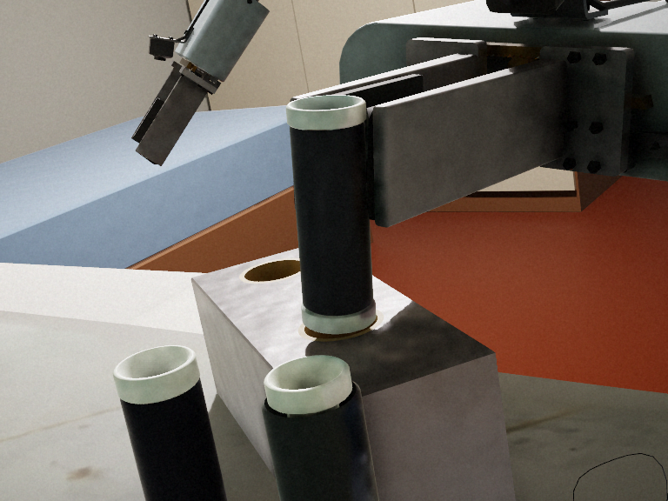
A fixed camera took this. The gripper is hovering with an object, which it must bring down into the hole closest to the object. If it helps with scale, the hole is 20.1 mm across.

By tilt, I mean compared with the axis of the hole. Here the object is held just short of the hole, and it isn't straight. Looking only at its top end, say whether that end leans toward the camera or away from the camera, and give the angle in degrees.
Toward the camera, 3.2°
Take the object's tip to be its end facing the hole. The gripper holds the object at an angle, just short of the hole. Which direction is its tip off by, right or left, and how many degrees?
Left, 6.3 degrees
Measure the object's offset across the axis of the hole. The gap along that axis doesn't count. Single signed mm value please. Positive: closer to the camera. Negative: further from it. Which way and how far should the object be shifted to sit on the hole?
-8.2
